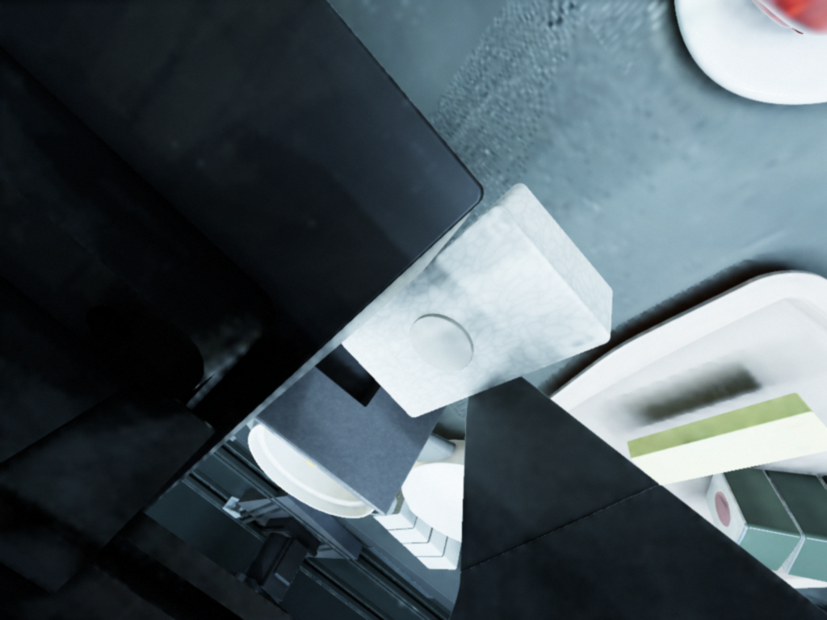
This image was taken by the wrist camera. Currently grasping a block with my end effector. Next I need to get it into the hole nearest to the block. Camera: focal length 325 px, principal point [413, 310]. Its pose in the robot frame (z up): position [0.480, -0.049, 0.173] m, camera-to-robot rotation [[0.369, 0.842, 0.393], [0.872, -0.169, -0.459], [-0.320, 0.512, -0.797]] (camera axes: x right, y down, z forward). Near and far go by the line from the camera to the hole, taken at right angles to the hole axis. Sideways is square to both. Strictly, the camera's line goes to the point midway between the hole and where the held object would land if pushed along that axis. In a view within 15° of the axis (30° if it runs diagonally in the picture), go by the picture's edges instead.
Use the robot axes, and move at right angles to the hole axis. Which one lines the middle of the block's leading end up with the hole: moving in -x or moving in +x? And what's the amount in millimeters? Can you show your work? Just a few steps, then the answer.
Move down in the image ≈ -9.1 mm, along [0.89, 0.32, 0.33]
Move away from the camera ≈ -3.2 mm, along [0.15, 0.48, -0.86]
x: -9.1 × 0.89 + -3.2 × 0.15 = -8.6 mm
=> -x, 8.6 mm
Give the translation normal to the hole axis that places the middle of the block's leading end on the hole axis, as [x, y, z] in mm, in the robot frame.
[-8.5, -4.5, -0.2]
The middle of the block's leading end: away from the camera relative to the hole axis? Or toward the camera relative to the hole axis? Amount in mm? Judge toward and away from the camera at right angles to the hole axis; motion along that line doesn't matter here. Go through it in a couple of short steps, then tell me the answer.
Leading end at [391, 362], hole at [347, 361]
Gap along the axis ≈ 33.4 mm
Pushed straight in, it lands at [363, 375]
Its miss has a component of 7.0 px away from the camera
Scale that way ≈ 2.18 px/mm
Offset = 7.0 / 2.18 = 3.2 mm
=> away, 3.2 mm
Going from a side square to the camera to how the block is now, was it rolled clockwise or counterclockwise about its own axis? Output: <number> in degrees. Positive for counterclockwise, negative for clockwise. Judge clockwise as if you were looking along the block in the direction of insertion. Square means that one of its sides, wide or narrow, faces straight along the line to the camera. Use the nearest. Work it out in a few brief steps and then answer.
Across its leading end, its midline runs from [356, 326] to [424, 398]
Square to the camera, that would run from [365, 320] to [417, 406]
So it's rolled about 15° counterclockwise
=> +15
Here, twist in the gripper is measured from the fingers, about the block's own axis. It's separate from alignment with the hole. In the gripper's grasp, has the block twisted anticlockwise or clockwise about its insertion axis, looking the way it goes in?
Clockwise
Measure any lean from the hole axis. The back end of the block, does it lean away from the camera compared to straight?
Yes
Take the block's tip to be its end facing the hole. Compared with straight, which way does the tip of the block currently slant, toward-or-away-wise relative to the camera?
Toward the camera
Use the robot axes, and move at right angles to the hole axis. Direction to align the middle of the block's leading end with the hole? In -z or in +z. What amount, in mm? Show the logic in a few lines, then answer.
Move down in the image ≈ -9.1 mm, along [0.89, 0.32, 0.33]
Move away from the camera ≈ -3.2 mm, along [0.15, 0.48, -0.86]
z: -9.1 × 0.33 + -3.2 × -0.86 = -0.3 mm
=> -z, 0.3 mm
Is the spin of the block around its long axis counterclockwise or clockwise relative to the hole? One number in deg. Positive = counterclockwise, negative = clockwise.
-6
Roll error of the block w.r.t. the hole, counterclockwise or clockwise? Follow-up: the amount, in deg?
clockwise, 6°
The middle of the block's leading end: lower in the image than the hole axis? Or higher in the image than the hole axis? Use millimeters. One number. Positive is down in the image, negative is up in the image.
+9.1
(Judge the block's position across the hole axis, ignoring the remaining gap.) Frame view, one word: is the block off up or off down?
down
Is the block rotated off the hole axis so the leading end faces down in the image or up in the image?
down
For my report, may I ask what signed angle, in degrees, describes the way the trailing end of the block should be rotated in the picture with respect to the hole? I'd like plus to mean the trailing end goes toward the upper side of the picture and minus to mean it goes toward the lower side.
-3°
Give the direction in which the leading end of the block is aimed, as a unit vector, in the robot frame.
[0.43, -0.89, -0.13]
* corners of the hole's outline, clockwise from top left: [330, 317], [392, 369], [365, 407], [298, 352]
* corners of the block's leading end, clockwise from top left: [338, 342], [372, 311], [435, 380], [411, 419]
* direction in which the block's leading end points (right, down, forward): [-0.58, 0.45, 0.68]
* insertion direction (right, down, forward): [-0.43, 0.31, 0.85]
